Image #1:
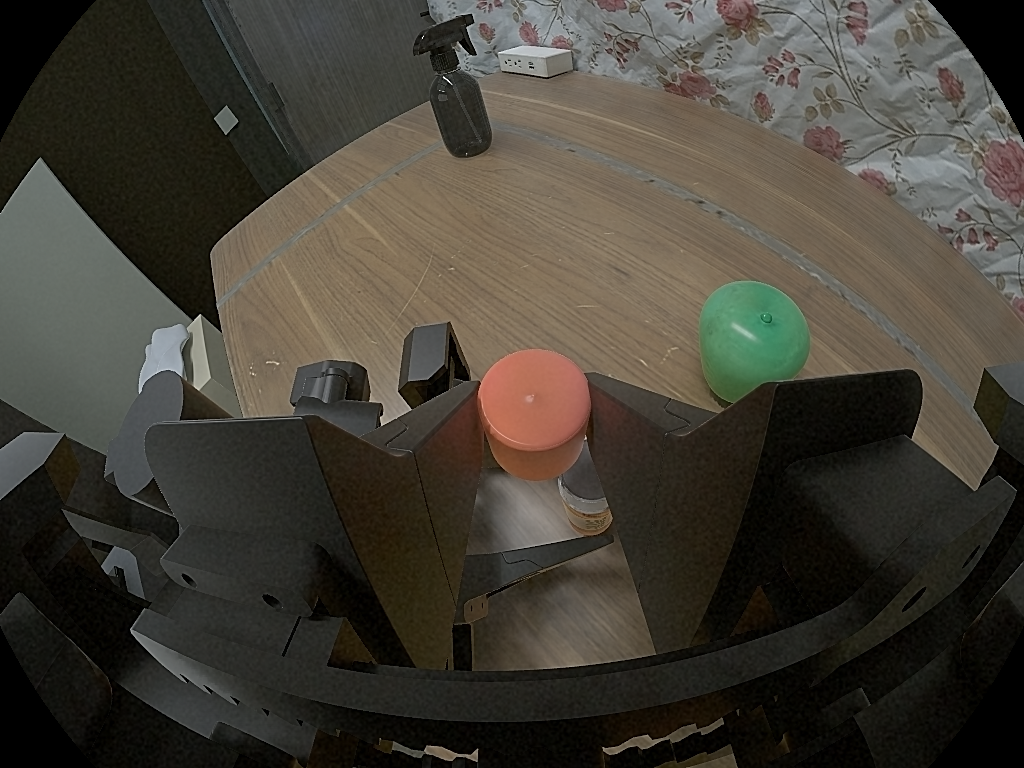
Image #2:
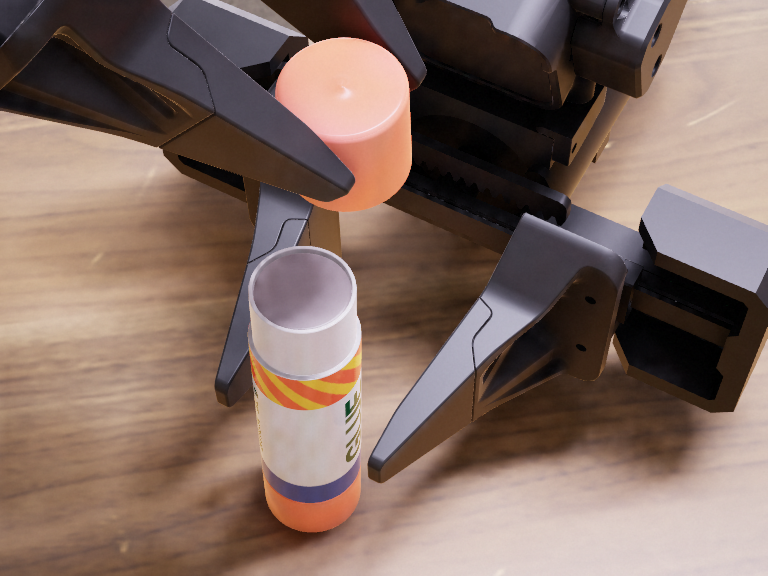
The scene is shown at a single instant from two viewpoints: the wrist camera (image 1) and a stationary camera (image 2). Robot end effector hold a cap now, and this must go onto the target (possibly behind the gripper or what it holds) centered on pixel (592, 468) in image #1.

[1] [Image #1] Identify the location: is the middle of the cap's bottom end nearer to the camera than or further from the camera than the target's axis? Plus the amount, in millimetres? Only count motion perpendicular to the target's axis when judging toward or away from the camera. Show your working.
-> Image #1: leading end at [536, 435], target at [592, 468]
Image #2: leading end at [348, 159], target at [302, 288]
Let g be the gap along the axis, d the offset away from image #1's camera, and s the offset to the right in image #1
s ≈ -15.6 mm
In image #1 it looks 9.3 mm out along the axis: 0.28 g + 0.94 d + 0.19 s = 9.3
In image #2 it looks 27.2 mm out along the axis: 0.59 g - 0.4 d - 0.7 s = 27.2
Solving: g = 30.3 mm, d = 4.0 mm
So: Further, 4.0 mm
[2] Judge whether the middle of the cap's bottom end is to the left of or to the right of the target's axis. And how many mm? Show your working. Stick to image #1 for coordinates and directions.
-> Leading end at [536, 435], target at [592, 468]
Gap along the axis ≈ 30.3 mm
Pushed straight on, it lands at [547, 465]
Its miss has a component of 43.8 px to the left
Scale that way ≈ 2.81 px/mm
Offset = 43.8 / 2.81 = 15.6 mm
So: Left, 15.6 mm
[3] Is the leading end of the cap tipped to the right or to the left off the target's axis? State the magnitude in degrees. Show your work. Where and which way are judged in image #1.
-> Leading end at [536, 435]
20 mm back along its center line: [534, 404]
If it were straight, that would be at [525, 405]
The difference has a component of 9.0 px to the right
At about 4.13 px/mm, that's 9.0 / 4.13 = 2.2 mm
Its upper end leans asin(2.2 / 20) = 6° that way, so its leading end points to the left
So: Left, 6°
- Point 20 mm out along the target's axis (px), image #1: [592, 450]
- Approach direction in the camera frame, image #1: [0.18, 0.47, 0.86]
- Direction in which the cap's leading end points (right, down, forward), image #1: [0.08, 0.49, 0.87]
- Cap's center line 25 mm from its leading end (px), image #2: [341, 86]
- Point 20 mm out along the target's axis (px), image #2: [299, 233]
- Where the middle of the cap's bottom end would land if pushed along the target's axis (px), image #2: [348, 245]
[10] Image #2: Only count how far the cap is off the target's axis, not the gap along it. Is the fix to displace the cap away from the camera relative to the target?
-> No
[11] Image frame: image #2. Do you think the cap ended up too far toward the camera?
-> No
